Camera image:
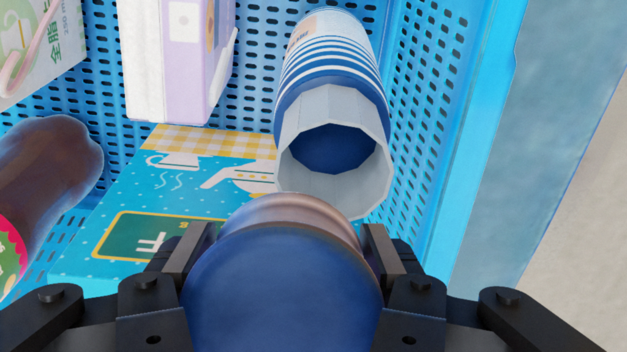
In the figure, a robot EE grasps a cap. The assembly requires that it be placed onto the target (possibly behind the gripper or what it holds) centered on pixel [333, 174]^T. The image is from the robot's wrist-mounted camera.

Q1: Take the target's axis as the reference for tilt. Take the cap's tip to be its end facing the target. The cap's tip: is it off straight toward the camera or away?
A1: Away, by 17°.

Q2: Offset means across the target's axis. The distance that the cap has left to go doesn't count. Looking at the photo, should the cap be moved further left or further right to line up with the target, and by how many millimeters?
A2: Further right, 13.6 mm

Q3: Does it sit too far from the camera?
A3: Yes.
